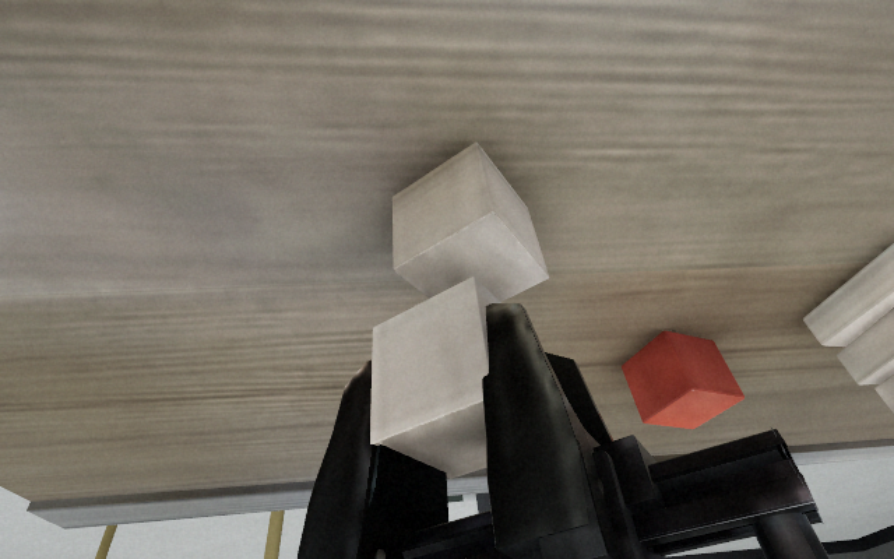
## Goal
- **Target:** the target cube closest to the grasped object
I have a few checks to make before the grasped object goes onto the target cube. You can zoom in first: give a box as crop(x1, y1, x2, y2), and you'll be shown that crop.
crop(230, 140, 630, 540)
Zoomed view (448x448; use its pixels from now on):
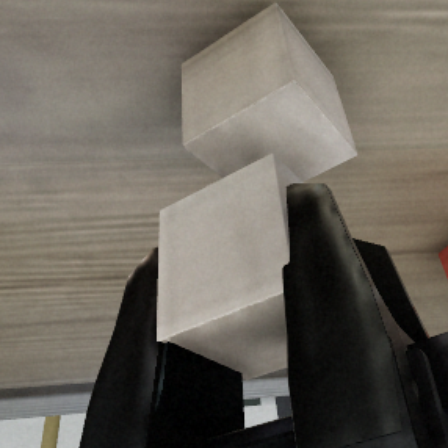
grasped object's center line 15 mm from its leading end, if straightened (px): (259, 274)
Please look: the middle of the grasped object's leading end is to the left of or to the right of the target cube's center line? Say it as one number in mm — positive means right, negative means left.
-6.5
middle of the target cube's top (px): (273, 151)
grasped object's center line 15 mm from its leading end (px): (259, 275)
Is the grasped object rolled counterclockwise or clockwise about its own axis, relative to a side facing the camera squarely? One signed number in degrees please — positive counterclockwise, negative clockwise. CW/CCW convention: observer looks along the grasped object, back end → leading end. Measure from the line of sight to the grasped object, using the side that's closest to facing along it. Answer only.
+30
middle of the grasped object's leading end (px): (252, 213)
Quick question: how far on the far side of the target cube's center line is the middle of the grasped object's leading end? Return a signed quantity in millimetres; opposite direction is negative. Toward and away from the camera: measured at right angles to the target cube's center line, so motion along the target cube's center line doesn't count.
+6.8
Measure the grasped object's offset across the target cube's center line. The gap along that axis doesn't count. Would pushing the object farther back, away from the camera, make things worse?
Yes
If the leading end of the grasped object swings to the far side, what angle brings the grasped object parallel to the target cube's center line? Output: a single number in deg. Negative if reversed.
+1
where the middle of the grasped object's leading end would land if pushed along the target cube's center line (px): (247, 174)
